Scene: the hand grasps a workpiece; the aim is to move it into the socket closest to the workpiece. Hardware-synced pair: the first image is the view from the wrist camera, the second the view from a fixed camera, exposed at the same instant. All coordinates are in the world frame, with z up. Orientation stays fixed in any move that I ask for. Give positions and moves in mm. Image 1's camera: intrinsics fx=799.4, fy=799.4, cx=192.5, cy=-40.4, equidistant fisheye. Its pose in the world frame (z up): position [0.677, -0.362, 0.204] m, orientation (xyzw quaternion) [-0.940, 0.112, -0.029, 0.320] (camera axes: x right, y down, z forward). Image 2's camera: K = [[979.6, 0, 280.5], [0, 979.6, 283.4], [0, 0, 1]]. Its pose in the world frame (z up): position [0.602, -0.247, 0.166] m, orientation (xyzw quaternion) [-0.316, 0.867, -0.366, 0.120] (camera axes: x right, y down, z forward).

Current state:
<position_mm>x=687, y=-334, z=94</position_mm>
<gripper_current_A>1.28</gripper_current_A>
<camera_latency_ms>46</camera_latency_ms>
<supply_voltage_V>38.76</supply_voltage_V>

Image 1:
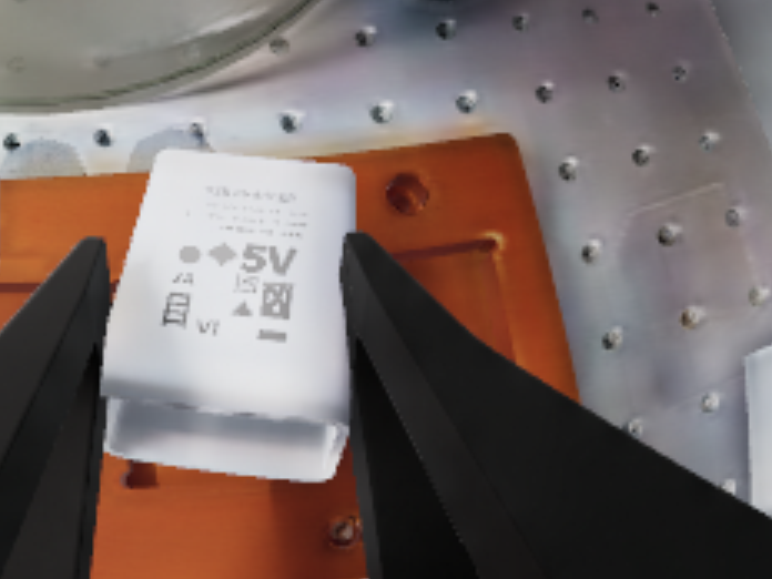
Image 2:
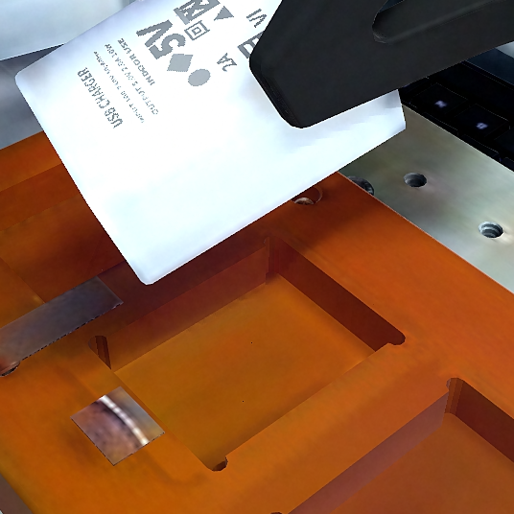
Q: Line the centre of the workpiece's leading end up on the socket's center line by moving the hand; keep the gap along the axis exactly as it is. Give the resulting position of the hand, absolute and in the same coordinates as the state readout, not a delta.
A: x=682, y=-333, z=94
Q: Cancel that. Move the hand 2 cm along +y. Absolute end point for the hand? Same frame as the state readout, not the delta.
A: x=687, y=-314, z=94
